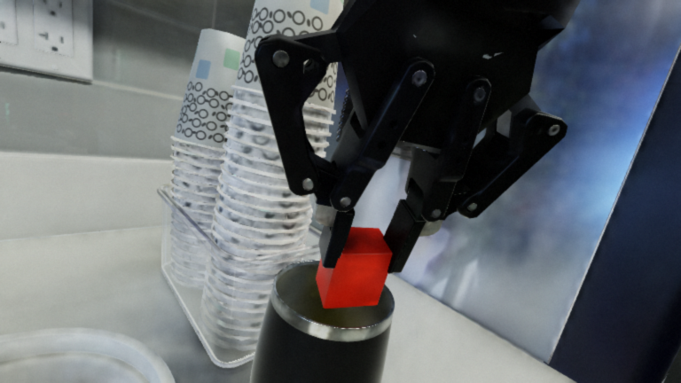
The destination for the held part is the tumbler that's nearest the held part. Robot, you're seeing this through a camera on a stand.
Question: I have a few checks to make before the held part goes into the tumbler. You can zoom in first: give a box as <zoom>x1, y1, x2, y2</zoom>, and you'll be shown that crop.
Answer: <zoom>190, 123, 450, 383</zoom>
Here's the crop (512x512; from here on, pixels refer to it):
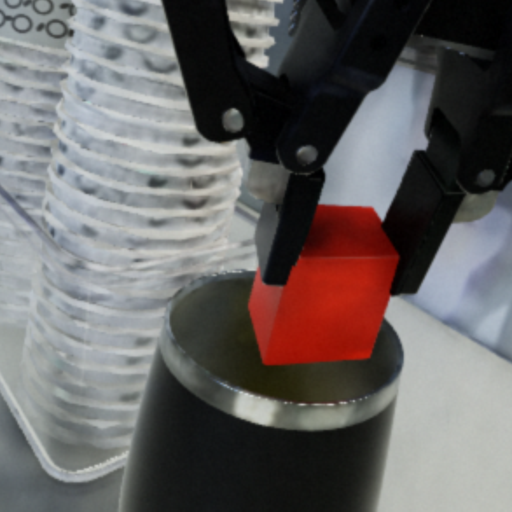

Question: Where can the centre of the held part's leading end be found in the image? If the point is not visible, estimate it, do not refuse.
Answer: (306, 332)

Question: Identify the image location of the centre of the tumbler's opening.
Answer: (285, 325)

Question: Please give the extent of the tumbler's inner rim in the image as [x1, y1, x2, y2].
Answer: [169, 270, 397, 405]

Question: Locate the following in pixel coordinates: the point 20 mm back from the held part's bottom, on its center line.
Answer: (320, 276)

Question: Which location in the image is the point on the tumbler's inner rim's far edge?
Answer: (298, 275)

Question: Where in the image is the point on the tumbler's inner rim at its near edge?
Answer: (266, 398)

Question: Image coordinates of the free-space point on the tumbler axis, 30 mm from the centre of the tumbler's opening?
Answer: (303, 242)

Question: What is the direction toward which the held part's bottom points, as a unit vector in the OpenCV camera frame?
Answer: [-0.21, 0.94, 0.26]

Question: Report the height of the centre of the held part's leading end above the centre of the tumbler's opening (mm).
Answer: 4.7

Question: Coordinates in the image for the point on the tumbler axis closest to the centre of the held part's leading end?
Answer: (288, 312)

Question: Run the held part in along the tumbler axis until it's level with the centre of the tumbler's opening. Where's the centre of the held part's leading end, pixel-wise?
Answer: (303, 346)

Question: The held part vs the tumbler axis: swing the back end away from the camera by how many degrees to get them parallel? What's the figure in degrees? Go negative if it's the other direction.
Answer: 3

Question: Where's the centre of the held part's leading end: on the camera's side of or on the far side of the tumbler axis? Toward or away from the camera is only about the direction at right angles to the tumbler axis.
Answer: Camera's side

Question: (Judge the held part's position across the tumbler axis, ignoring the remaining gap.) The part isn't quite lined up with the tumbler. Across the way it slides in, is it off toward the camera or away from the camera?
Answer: toward

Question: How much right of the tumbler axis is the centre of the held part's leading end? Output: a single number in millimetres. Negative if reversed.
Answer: 7.1

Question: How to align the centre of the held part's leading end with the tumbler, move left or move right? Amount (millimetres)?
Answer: 7.1 mm left
